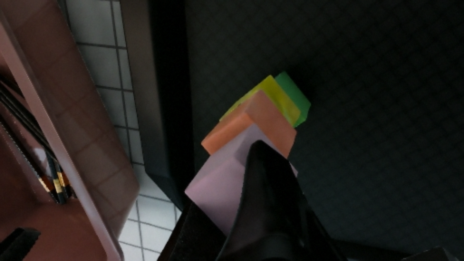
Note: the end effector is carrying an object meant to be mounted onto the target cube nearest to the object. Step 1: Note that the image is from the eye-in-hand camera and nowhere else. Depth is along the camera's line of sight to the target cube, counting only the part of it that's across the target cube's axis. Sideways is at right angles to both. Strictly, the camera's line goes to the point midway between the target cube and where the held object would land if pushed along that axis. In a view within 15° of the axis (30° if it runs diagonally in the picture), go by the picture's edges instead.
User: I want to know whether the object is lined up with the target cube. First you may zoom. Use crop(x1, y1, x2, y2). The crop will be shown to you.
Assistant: crop(140, 80, 320, 260)
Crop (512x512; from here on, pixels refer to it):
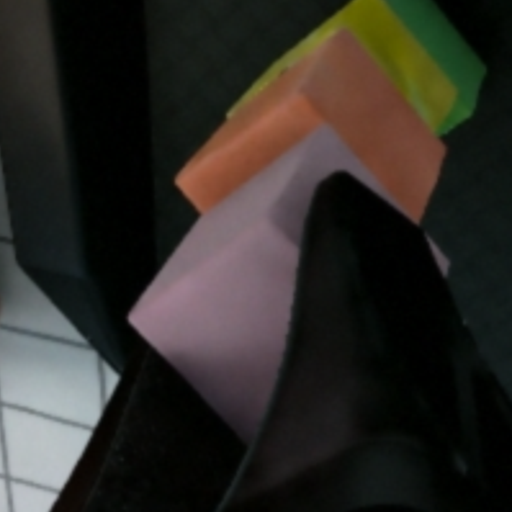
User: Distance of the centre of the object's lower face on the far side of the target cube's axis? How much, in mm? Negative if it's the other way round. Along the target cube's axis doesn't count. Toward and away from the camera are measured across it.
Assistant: 1.2
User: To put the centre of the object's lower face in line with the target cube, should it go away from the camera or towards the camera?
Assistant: Towards
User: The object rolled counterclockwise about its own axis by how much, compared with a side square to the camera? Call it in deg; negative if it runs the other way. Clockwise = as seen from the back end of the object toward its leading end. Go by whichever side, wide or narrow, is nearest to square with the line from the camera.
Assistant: -25
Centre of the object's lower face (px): (320, 238)
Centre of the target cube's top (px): (291, 206)
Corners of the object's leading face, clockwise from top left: (198, 217), (326, 120), (452, 261), (315, 343)
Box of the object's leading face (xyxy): [198, 120, 452, 343]
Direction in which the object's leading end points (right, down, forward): [0.30, -0.42, 0.86]
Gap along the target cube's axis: 2.6 mm
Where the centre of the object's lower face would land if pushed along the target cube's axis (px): (324, 231)
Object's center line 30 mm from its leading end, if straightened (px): (270, 332)
